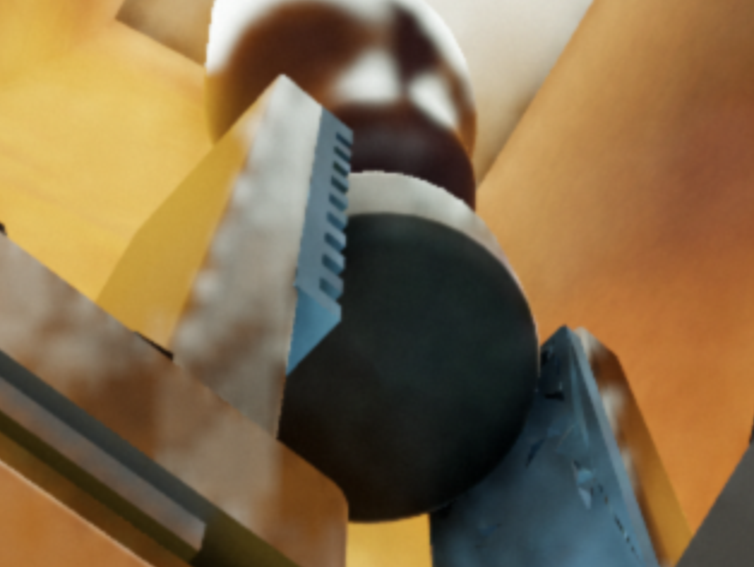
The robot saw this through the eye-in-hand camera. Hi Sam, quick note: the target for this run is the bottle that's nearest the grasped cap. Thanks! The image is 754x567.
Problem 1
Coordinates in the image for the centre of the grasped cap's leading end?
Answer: [368, 312]

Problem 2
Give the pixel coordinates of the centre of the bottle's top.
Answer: [386, 210]

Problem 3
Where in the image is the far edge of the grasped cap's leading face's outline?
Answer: [416, 438]

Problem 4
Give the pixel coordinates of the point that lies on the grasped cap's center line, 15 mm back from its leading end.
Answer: [378, 377]

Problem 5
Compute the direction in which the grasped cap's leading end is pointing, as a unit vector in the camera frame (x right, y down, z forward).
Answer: [-0.13, -0.20, 0.97]

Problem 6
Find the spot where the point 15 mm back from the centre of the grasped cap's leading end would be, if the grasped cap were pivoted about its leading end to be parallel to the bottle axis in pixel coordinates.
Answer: [387, 374]

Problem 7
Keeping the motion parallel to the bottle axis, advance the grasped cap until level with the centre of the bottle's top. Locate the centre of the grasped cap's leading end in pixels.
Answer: [343, 232]

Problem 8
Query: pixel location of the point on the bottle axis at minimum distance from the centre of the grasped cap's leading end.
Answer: [419, 285]

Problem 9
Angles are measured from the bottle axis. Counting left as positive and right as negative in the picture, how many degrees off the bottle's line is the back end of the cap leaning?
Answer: 3.4°

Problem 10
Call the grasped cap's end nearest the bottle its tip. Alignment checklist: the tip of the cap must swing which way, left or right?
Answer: left

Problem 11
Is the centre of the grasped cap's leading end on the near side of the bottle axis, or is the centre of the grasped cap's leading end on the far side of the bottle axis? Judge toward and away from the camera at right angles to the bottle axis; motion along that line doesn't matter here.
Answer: far side

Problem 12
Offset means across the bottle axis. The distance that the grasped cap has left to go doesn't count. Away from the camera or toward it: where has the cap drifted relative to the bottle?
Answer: Away from it

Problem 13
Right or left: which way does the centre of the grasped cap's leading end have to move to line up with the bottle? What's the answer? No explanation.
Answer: right
